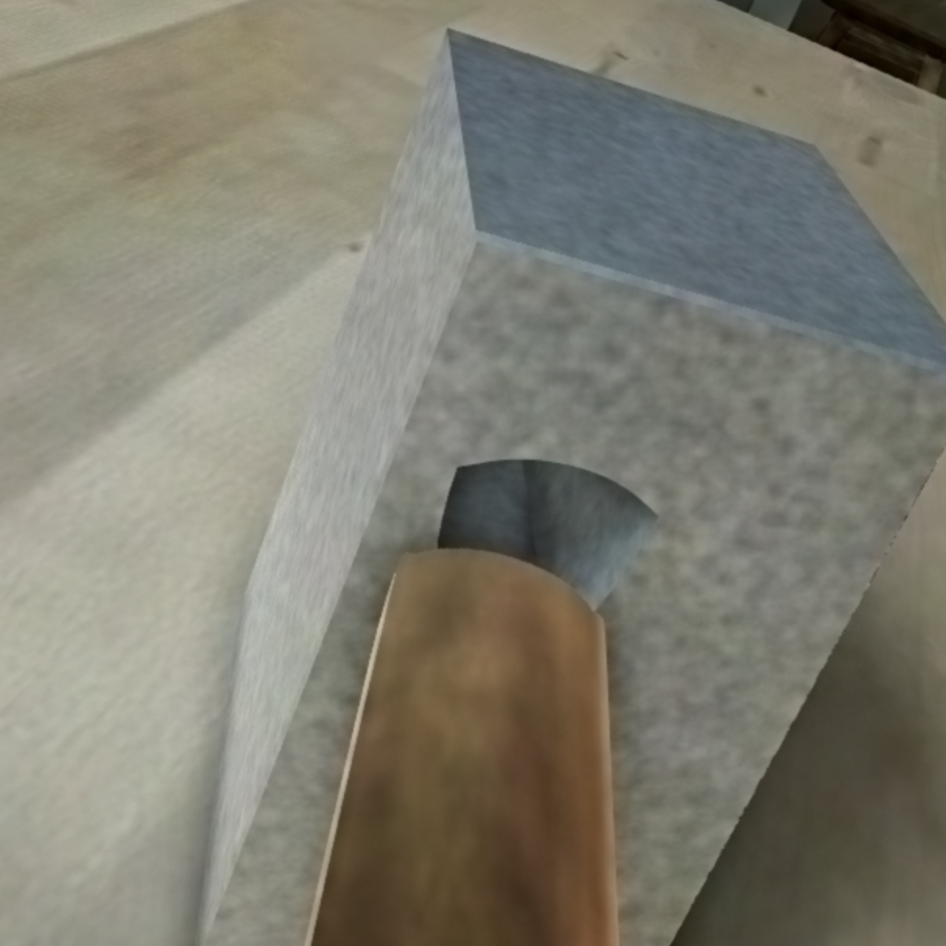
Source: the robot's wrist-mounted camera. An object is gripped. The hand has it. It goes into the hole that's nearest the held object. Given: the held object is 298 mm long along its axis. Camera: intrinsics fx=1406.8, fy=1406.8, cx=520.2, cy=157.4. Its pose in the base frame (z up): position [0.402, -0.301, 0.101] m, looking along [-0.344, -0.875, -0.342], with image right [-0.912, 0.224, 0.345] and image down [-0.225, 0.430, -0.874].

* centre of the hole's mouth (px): (533, 551)
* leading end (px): (476, 639)
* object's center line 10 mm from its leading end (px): (462, 769)
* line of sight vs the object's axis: 41.1°
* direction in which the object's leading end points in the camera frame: [0.05, -0.37, 0.93]
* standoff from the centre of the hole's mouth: 12 mm
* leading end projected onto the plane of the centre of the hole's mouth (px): (465, 515)
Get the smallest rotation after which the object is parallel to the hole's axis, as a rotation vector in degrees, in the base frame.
[2, 0, 8]
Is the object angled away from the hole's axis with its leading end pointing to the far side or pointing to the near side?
far side
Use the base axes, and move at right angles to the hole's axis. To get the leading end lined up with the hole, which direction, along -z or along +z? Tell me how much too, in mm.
2 mm -z
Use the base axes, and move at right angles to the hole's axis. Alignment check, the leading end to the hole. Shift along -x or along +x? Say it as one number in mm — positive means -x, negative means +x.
5
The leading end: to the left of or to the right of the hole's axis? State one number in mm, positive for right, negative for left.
-4
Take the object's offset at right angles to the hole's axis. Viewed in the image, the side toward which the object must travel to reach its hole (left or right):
Right
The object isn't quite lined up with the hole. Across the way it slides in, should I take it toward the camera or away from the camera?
away
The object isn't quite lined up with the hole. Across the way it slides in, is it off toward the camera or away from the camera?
toward
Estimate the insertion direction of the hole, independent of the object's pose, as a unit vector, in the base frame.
[-0.14, -0.99, 0.00]
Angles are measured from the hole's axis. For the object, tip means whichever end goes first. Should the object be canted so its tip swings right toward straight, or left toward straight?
Left
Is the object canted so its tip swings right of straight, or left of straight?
Right
